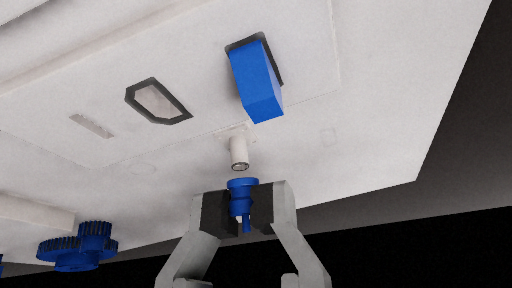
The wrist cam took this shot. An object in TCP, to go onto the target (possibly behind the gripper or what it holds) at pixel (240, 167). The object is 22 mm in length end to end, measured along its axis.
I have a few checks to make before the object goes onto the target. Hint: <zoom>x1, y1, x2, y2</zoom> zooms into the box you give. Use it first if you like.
<zoom>180, 160, 290, 270</zoom>
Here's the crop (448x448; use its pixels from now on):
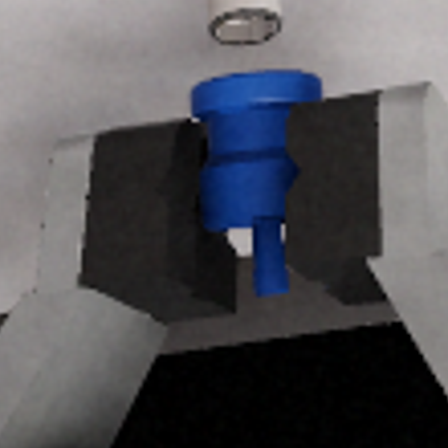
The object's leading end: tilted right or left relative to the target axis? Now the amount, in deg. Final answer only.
Right, 2.4°
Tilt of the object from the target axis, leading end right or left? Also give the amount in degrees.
Right, 2.4°
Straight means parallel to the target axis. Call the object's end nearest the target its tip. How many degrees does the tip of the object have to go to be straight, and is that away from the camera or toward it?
13.8°, away from the camera
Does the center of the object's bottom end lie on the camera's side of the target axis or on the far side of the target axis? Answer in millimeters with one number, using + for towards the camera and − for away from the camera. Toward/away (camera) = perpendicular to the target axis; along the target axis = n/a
0
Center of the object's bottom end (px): [255, 82]
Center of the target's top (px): [246, 30]
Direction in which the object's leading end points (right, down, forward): [-0.09, -0.95, 0.30]
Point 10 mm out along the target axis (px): [256, 112]
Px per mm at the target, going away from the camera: 4.0
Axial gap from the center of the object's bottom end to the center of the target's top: 7 mm
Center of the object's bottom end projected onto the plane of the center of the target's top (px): [249, 29]
